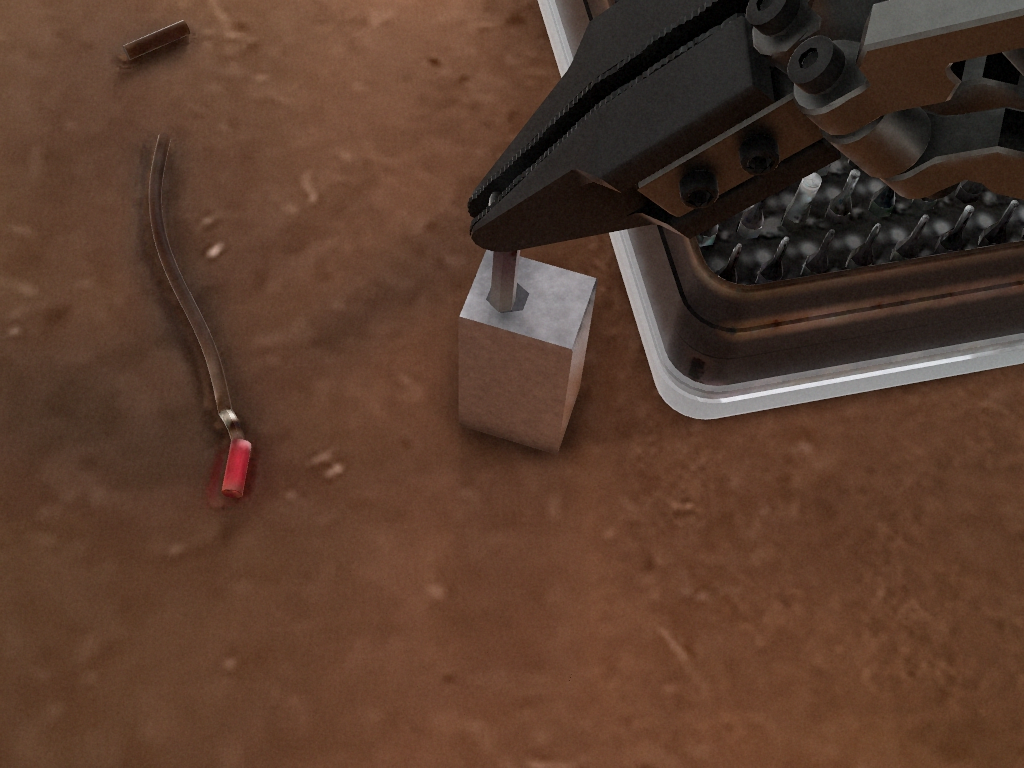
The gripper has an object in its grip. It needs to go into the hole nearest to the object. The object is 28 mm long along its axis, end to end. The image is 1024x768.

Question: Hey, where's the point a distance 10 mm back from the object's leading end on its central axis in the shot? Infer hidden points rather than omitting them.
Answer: (505, 268)
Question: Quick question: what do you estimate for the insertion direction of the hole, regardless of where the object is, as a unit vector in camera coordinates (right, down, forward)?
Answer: [-0.04, 0.49, 0.87]
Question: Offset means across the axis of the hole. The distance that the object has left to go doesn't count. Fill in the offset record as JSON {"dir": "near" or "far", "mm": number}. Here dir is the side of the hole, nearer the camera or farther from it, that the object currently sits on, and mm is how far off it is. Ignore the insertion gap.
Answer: {"dir": "near", "mm": 2}
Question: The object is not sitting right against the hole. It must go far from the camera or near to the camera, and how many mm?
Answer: Far from the camera, by 2 mm.
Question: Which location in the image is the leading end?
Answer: (502, 302)
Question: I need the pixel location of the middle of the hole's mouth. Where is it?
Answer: (507, 296)
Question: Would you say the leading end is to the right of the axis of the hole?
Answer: No
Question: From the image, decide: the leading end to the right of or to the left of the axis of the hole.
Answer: Left
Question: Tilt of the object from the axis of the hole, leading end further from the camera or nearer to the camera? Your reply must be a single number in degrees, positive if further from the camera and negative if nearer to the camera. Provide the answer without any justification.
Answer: -2
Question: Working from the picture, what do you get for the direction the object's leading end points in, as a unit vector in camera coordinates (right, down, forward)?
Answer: [-0.05, 0.52, 0.86]
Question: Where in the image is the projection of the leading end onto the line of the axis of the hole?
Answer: (507, 291)
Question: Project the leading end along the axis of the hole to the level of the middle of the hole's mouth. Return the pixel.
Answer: (502, 307)
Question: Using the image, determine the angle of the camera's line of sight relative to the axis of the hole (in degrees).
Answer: 33°
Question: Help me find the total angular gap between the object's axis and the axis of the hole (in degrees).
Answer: 2°
